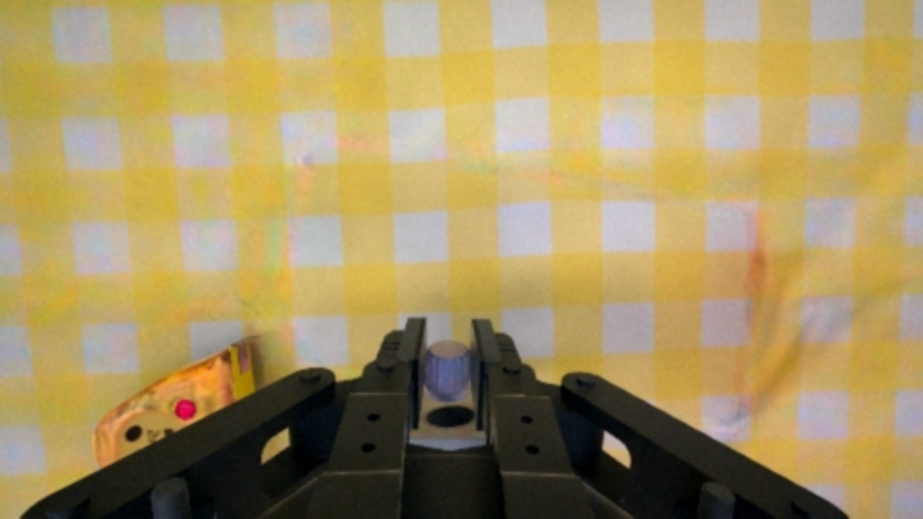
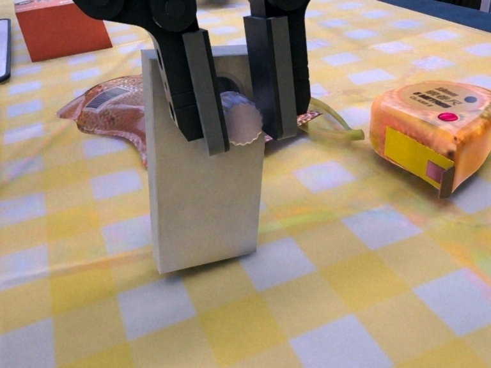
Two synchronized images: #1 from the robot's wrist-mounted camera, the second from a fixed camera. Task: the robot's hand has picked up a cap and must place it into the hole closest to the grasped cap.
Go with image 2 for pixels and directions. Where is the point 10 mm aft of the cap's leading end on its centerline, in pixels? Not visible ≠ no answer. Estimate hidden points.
[237, 120]

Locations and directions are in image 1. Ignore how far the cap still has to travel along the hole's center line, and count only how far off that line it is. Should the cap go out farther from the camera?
No

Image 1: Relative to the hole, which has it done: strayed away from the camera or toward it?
away

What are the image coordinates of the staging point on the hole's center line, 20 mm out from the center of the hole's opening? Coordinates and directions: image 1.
[447, 361]

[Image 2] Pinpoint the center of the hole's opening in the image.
[218, 100]

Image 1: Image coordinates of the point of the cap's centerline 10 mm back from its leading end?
[448, 364]

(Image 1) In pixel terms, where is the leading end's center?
[447, 388]

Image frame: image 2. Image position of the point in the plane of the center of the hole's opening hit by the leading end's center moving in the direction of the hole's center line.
[220, 106]

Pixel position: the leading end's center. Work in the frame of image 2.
[229, 115]

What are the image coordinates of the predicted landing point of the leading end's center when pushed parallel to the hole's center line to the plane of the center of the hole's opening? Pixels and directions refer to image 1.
[449, 413]

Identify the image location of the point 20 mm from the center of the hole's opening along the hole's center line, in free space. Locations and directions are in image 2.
[239, 120]

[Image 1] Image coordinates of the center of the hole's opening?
[450, 416]

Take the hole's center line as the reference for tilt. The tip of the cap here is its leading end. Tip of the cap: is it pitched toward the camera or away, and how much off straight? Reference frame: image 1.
Away, 13°

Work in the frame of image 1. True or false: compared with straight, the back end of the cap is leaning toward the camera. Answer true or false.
true

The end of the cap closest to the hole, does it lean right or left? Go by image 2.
It leans right.

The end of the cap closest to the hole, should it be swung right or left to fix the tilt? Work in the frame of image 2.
It should be swung left.
